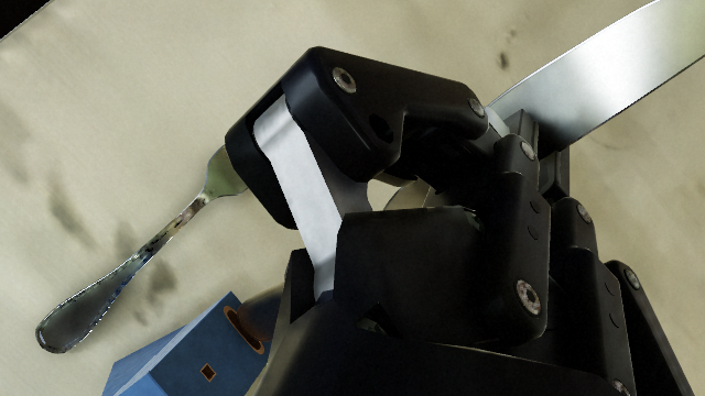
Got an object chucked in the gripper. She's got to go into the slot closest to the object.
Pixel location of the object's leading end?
(247, 328)
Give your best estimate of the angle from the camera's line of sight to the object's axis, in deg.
31.1 deg
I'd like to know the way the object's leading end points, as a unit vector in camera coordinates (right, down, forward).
[-0.54, 0.48, 0.69]
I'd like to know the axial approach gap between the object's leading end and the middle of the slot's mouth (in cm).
0.23 cm
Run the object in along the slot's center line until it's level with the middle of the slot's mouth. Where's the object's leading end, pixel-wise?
(244, 331)
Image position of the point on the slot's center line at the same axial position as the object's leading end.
(247, 327)
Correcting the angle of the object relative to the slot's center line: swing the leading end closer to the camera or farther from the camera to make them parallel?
closer
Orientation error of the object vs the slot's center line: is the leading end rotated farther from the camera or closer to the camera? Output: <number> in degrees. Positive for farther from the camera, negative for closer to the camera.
22.0
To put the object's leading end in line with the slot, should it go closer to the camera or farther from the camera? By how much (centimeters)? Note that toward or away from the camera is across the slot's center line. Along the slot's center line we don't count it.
farther, 0.04 cm
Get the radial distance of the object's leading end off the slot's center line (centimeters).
0.07 cm
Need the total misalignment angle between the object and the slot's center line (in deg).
22.1 deg
